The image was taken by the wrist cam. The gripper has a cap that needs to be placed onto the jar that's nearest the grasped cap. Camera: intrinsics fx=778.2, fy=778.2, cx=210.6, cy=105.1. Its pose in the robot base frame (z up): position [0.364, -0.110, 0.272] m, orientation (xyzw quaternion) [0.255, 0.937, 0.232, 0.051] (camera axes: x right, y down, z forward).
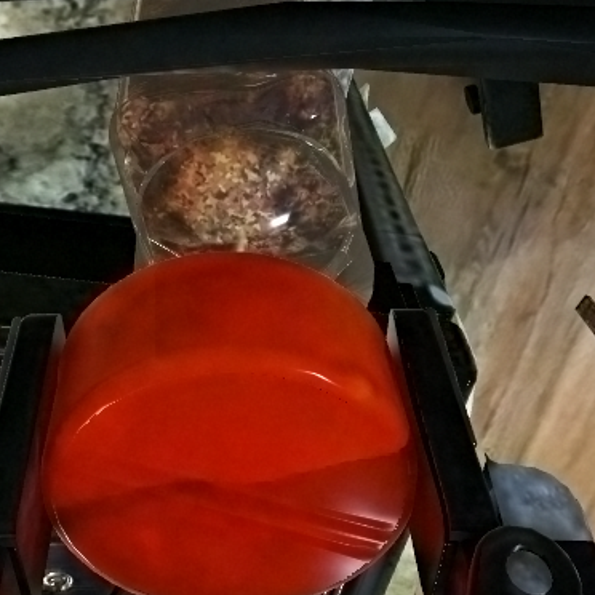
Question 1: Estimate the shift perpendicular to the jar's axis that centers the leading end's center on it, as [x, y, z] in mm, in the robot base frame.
[-3.5, 8.0, 0.0]
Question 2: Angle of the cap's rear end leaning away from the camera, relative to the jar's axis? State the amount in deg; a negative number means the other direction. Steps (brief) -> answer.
Leading end at (226, 384)
20 mm back along its center line: (229, 489)
If it were straight, that would be at (231, 489)
The difference has a component of 0.9 px nearer to the camera
At about 4.46 px/mm, that's 0.9 / 4.46 = 0.2 mm
Its rear end leans asin(0.2 / 20) = 1° that way, so its leading end points further from the camera
Answer: -1
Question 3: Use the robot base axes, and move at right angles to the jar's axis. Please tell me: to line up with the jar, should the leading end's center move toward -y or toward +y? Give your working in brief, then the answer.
Move to the right ≈ 6.6 mm, along [-0.90, 0.43, 0.00]
Move further from the camera ≈ 5.7 mm, along [0.43, 0.90, 0.00]
y: 6.6 × 0.43 + 5.7 × 0.9 = 8.0 mm
Answer: +y
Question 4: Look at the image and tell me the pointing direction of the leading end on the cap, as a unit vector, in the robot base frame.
[-0.01, 0.02, -1.00]
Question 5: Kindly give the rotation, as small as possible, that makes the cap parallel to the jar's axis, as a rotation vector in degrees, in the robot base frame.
[-1, -1, 0]
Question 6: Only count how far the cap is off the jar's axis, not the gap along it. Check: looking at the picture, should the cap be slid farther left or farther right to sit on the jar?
Farther right
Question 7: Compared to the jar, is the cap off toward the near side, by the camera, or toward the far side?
Toward the near side, 5.7 mm.
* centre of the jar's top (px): (253, 286)
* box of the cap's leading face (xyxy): [59, 249, 390, 495]
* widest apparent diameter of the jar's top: 242 px
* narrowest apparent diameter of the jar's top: 189 px
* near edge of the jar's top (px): (246, 183)
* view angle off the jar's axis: 41 degrees
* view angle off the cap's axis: 47 degrees
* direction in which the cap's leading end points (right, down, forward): [-0.01, -0.45, 0.89]
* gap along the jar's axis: 31.0 mm
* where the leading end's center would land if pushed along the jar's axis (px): (219, 267)
